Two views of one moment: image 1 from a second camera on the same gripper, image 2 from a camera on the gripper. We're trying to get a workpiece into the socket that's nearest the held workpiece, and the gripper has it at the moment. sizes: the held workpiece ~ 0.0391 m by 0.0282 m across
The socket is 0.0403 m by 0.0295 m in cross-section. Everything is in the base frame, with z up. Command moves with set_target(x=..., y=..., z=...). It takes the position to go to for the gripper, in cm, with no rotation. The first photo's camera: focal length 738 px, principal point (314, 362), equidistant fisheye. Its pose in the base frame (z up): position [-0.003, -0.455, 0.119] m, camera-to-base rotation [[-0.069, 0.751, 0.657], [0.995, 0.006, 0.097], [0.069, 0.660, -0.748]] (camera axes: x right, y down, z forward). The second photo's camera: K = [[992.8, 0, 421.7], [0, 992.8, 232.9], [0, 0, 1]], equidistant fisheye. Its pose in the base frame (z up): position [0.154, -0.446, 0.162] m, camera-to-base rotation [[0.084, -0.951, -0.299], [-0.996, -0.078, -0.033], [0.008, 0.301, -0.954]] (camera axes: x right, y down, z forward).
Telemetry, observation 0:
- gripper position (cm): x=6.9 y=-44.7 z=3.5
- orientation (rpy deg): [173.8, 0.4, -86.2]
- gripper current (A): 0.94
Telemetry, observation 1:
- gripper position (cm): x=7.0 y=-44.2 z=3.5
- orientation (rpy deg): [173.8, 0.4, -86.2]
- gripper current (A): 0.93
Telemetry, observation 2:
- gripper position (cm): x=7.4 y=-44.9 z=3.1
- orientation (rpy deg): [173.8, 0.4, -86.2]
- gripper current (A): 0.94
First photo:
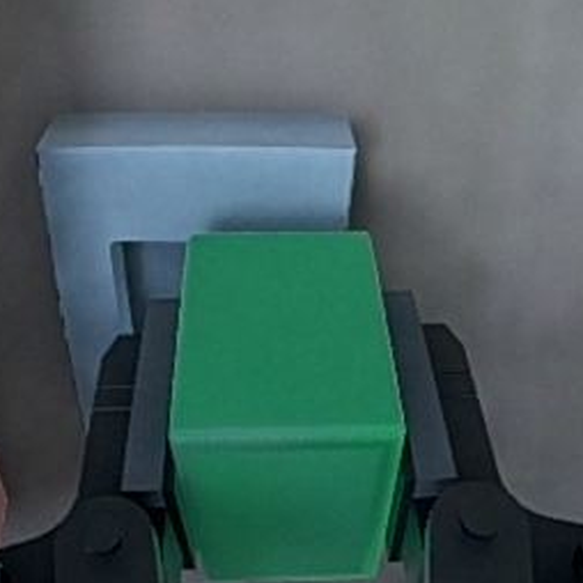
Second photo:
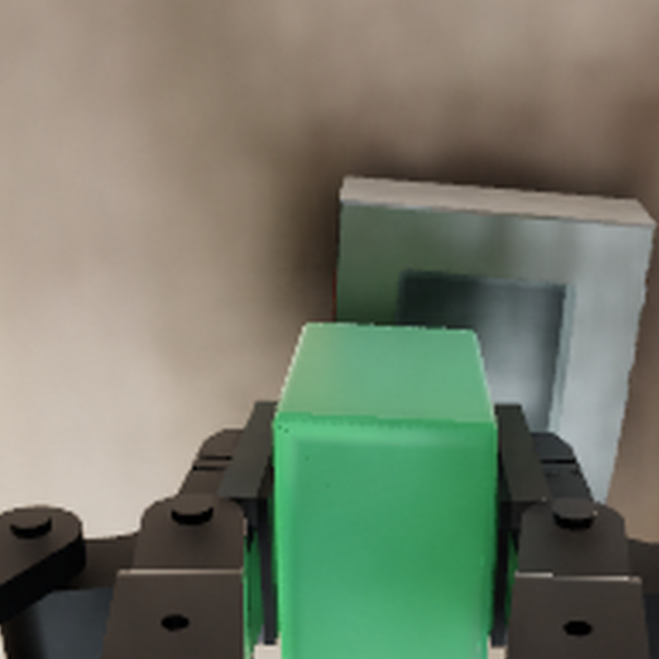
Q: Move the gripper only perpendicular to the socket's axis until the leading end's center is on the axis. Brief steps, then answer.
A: Now at x=7.4 y=-44.9 z=3.1
Move by x=0.7 y=-1.4 z=0.0
x: 7.4 + 0.7 = 8.1
y: -44.9 - 1.4 = -46.3
z: 3.1 + 0.0 = 3.1
Answer: set_target(x=8.1, y=-46.3, z=3.1)
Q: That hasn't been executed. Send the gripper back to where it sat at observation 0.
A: set_target(x=6.9, y=-44.7, z=3.5)
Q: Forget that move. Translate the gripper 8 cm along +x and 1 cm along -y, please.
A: set_target(x=15.4, y=-45.9, z=3.1)
